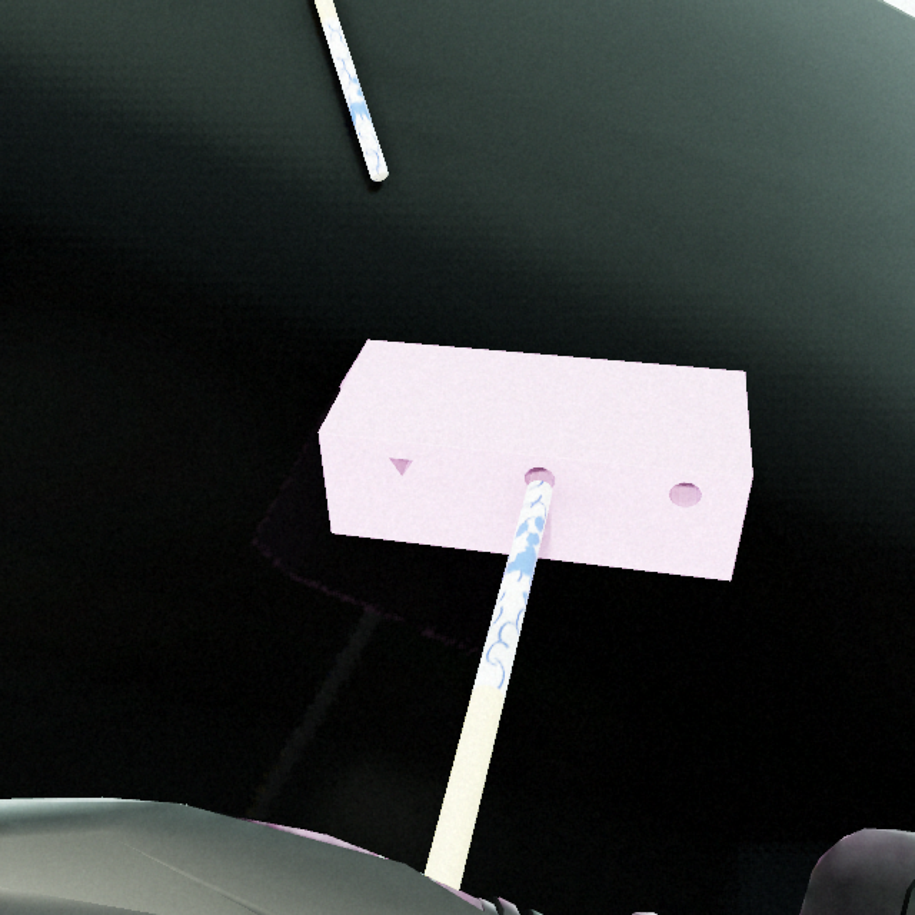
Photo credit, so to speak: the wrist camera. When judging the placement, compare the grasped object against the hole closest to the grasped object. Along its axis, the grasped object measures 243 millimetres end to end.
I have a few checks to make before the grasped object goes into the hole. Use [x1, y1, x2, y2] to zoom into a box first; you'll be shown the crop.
[480, 420, 630, 570]
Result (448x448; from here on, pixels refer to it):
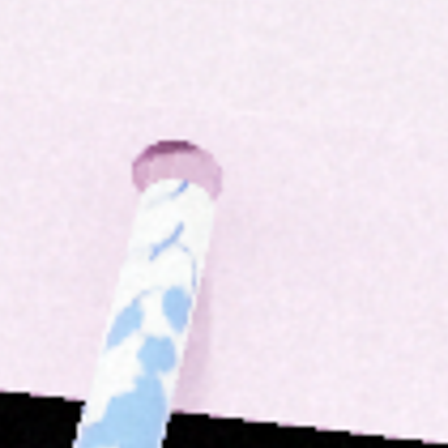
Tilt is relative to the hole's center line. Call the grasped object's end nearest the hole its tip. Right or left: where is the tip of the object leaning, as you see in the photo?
right
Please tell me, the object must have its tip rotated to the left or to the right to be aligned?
To the left.
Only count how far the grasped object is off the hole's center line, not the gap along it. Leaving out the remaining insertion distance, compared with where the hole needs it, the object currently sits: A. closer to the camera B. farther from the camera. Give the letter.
B
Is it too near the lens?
No
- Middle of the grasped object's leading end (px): (178, 203)
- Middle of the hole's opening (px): (177, 176)
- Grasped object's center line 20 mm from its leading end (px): (144, 341)
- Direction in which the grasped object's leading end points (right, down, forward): [0.22, -0.59, 0.78]
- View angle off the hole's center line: 39°
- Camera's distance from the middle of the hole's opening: 27.3 cm
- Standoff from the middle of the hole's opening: 1.2 mm
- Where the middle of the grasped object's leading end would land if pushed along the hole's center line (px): (180, 195)
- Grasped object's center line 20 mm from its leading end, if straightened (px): (150, 342)
